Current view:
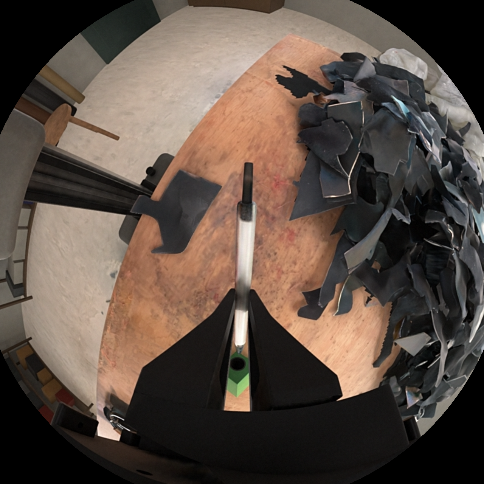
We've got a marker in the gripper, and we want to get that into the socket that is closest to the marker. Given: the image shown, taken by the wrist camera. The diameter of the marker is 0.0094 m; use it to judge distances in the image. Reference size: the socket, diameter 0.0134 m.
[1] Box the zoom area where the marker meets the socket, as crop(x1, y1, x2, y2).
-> crop(190, 300, 290, 400)
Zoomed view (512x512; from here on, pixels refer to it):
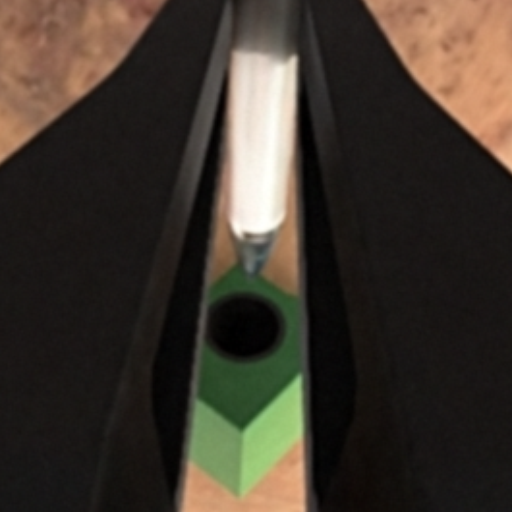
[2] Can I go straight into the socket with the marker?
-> Yes. It's lined up and straight, so slide it straight in.
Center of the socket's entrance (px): (244, 326)
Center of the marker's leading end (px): (250, 282)
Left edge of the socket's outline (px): (208, 324)
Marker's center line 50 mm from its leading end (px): (260, 110)
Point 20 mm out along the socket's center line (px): (245, 280)
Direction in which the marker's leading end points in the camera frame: [-0.04, 0.90, 0.44]
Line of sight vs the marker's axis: 29°
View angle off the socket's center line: 25°
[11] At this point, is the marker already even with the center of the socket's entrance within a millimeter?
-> No
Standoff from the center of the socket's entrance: 18.1 mm
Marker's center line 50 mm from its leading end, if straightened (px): (259, 113)
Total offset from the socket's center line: 1.1 mm
